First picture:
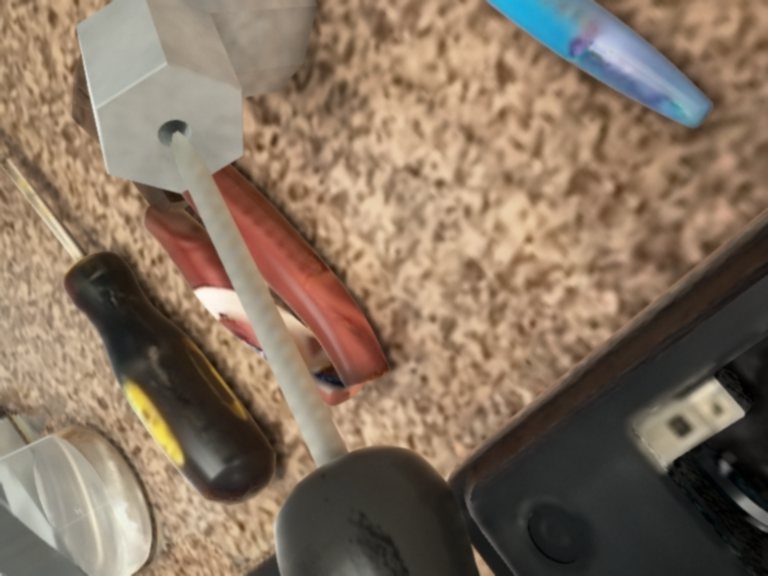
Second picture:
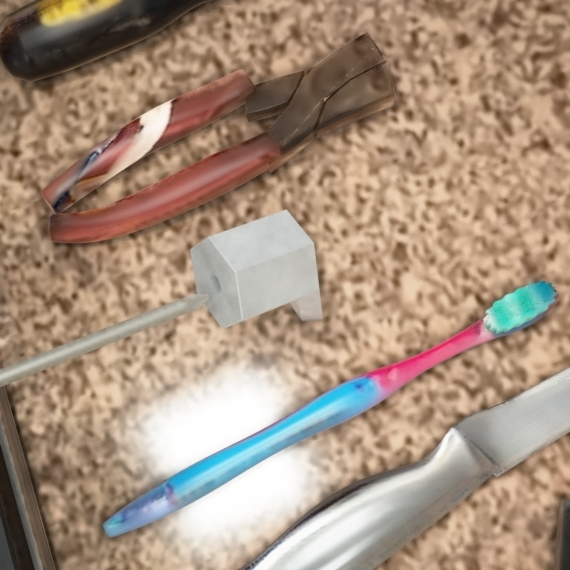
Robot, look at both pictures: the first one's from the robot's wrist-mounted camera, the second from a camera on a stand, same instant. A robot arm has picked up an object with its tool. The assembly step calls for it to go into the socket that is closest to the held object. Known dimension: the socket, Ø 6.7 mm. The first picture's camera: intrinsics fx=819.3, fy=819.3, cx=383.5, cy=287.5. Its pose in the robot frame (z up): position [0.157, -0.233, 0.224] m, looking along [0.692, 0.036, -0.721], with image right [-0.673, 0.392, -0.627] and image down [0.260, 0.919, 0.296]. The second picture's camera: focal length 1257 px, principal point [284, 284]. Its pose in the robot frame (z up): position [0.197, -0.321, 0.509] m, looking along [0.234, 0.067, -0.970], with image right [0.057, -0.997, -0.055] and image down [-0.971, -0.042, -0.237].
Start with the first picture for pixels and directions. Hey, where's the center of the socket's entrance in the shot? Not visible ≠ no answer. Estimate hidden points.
[174, 133]

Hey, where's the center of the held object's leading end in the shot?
[176, 133]

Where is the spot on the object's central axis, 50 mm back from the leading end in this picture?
[271, 329]

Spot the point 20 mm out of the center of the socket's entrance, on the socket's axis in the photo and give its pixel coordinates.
[195, 199]

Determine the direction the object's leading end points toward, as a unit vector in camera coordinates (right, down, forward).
[-0.44, -0.73, 0.53]

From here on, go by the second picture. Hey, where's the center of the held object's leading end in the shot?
[208, 296]

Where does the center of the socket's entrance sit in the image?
[215, 283]

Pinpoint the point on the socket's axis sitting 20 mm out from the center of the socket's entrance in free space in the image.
[160, 304]

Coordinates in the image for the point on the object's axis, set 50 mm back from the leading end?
[60, 354]

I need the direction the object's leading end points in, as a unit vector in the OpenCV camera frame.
[0.86, -0.35, 0.37]

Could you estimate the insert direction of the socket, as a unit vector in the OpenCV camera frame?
[0.82, -0.32, 0.48]

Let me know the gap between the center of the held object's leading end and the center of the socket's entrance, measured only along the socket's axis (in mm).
5 mm

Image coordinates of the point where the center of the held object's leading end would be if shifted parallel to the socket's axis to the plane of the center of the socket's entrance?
[221, 291]

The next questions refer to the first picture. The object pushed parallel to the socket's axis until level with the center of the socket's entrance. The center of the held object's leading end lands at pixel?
[171, 118]

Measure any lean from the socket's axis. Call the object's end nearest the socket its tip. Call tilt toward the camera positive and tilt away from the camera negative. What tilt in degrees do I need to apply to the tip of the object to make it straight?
-4°

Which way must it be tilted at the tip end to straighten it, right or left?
right

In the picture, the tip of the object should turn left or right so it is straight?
right

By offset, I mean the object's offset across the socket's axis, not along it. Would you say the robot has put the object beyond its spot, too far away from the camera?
No

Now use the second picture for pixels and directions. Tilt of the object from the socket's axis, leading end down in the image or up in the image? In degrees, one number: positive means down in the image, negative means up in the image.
-1
